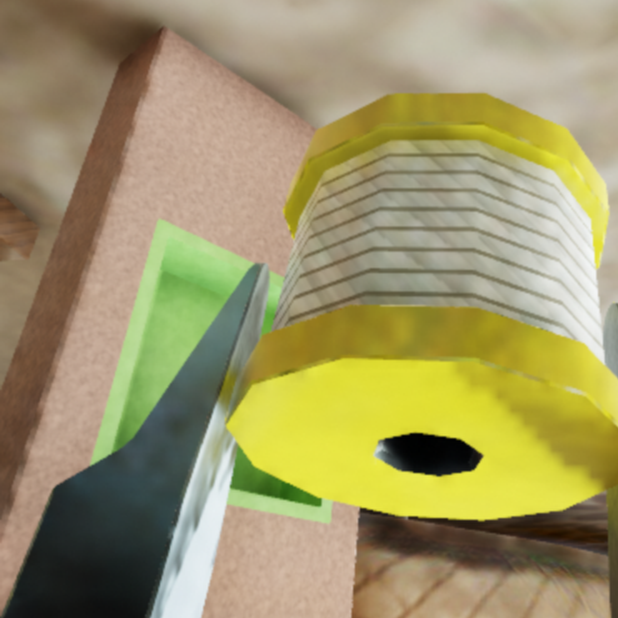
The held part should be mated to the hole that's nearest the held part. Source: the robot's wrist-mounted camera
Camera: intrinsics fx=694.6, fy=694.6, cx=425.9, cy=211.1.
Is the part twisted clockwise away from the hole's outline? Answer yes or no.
Yes

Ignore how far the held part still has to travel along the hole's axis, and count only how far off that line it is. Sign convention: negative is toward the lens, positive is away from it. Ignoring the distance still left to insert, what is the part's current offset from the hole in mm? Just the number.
-12.1

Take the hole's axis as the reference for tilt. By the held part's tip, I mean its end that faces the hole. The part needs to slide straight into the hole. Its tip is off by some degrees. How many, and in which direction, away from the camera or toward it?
5.6 degrees, toward the camera.
